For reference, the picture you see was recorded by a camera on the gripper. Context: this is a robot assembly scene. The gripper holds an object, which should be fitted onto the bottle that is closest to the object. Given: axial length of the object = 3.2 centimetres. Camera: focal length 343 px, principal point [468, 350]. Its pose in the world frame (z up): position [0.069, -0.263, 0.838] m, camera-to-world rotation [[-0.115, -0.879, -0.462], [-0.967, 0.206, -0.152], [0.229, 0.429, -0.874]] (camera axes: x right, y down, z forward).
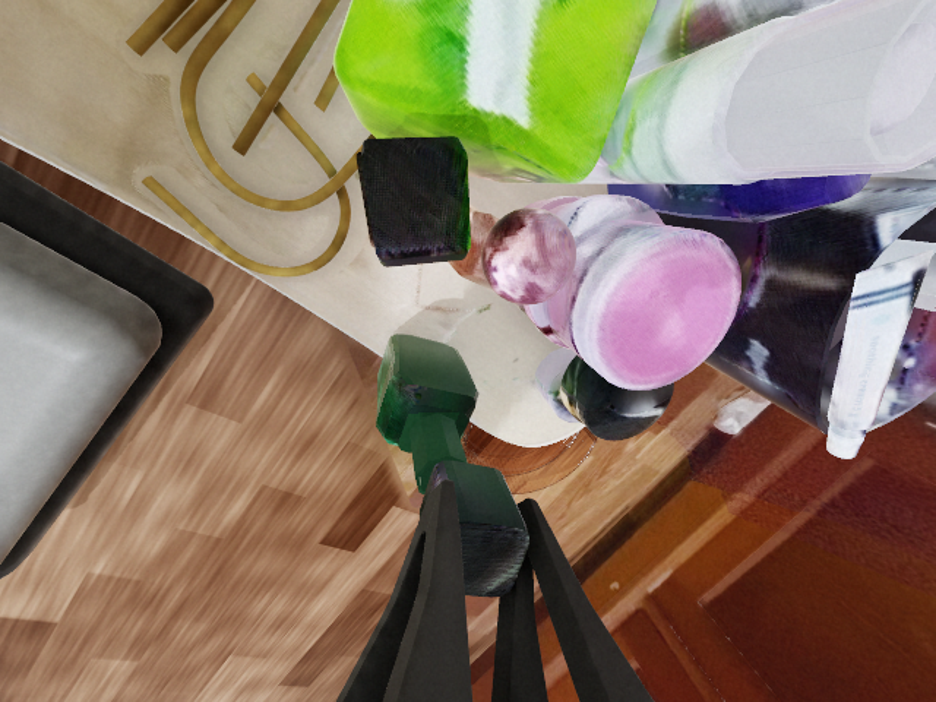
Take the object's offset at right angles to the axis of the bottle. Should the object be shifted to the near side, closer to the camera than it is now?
Yes
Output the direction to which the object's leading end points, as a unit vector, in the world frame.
[-0.23, 0.00, -0.97]
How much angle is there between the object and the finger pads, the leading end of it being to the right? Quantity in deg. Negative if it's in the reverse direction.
2
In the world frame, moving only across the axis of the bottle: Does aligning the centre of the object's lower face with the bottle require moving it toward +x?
yes
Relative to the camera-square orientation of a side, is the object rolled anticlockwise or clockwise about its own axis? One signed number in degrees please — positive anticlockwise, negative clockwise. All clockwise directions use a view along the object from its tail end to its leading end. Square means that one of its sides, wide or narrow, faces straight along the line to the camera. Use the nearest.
-31
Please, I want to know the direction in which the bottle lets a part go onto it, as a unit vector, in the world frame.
[0.00, 0.00, -1.00]
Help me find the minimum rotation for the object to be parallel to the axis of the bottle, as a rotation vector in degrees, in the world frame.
[0, -13, 0]
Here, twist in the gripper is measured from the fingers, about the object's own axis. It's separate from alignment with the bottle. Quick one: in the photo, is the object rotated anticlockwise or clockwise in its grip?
It's rotated anticlockwise in its grip.
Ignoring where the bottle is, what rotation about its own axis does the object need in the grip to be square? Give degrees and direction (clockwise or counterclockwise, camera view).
5° clockwise
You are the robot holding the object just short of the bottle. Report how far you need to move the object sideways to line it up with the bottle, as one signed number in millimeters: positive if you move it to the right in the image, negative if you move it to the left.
-5.6 mm
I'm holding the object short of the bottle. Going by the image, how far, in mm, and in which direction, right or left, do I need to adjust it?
5.6 mm, left
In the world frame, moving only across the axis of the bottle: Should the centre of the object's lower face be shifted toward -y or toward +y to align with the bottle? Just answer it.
+y
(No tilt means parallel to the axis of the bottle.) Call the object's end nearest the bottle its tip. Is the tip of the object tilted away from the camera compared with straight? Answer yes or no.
yes
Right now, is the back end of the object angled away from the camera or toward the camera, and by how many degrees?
Toward the camera, 13 degrees
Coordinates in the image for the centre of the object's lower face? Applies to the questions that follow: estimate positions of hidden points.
[462, 496]
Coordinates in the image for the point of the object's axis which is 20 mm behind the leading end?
[472, 532]
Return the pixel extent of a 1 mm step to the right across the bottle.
2.4
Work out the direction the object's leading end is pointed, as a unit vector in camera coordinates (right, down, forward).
[-0.20, -0.22, 0.96]
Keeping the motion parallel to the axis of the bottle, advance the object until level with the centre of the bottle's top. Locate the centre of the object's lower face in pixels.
[457, 478]
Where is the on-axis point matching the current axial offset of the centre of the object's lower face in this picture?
[447, 496]
